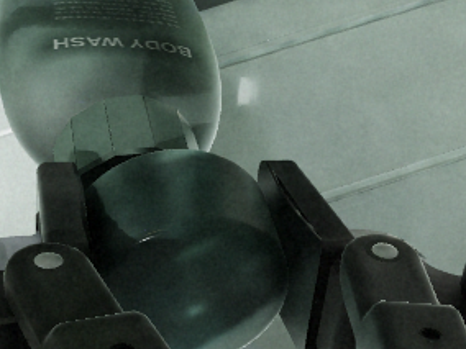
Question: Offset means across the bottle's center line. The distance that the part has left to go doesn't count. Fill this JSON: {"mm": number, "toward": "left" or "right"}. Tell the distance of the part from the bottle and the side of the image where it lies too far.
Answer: {"mm": 6.1, "toward": "right"}
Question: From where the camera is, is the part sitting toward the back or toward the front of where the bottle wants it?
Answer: front
